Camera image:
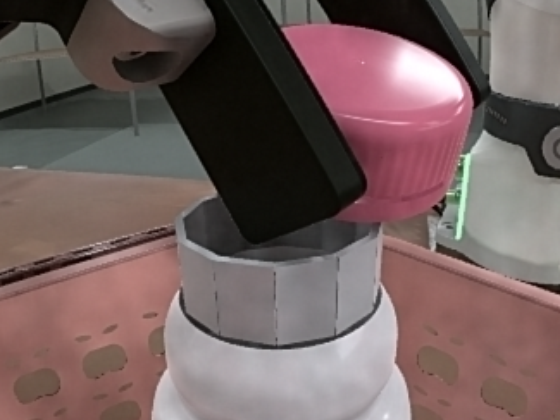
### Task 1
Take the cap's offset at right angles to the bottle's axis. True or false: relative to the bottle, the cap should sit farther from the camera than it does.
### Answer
False

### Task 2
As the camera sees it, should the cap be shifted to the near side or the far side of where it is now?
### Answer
the near side

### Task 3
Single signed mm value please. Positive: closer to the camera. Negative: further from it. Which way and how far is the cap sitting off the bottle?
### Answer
-10.8

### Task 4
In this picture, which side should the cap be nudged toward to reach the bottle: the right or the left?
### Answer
It should be nudged toward the left.

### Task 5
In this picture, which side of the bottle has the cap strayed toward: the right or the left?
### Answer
It has strayed toward the right.

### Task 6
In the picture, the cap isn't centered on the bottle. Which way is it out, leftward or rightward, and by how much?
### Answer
Rightward, 11.1 mm

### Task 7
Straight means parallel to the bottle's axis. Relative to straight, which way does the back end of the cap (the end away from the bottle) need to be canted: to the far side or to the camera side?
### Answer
Far side

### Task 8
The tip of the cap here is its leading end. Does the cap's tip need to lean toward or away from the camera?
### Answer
It needs to lean toward the camera.

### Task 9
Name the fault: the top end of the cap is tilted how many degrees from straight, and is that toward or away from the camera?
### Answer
17 degrees toward the camera

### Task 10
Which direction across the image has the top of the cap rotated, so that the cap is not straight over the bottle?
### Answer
Right

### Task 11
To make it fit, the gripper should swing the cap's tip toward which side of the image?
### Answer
Right

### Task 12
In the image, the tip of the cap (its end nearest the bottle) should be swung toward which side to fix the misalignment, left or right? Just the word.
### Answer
right
